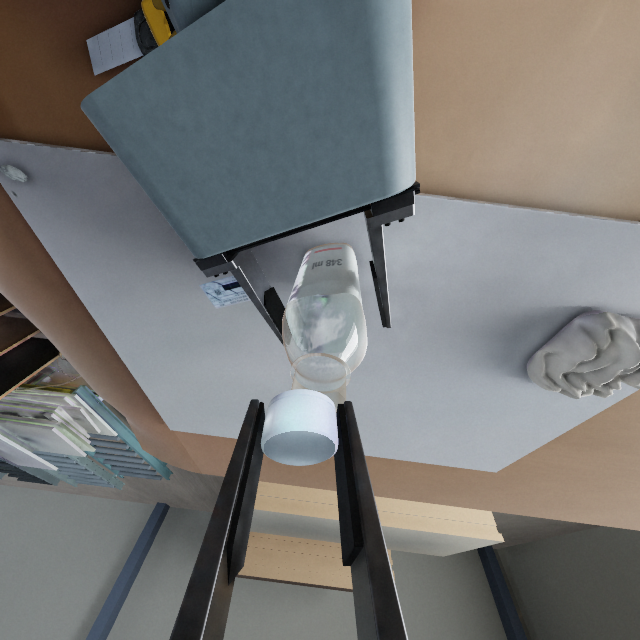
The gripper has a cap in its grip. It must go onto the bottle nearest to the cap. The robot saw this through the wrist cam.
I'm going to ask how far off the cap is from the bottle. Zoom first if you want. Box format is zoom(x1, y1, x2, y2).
zoom(200, 330, 360, 490)
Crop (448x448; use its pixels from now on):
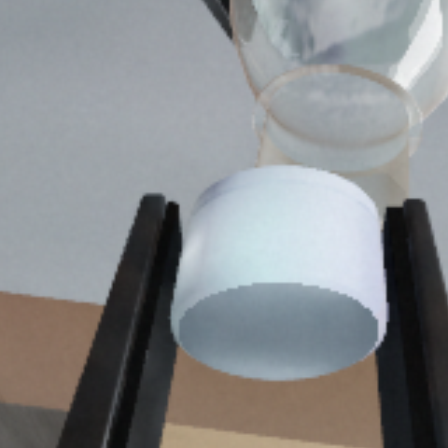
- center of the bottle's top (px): [329, 205]
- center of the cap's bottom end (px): [284, 226]
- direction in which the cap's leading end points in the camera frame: [-0.02, -0.57, 0.82]

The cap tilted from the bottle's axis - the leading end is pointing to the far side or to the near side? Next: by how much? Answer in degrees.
3.8° to the far side
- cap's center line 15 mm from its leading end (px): [281, 303]
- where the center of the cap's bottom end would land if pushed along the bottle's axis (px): [288, 200]
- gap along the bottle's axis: 5.7 mm

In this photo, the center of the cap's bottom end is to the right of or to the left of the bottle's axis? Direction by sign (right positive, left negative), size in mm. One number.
-8.4

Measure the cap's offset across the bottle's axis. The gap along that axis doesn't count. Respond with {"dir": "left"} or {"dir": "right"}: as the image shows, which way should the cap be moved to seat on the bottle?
{"dir": "right"}
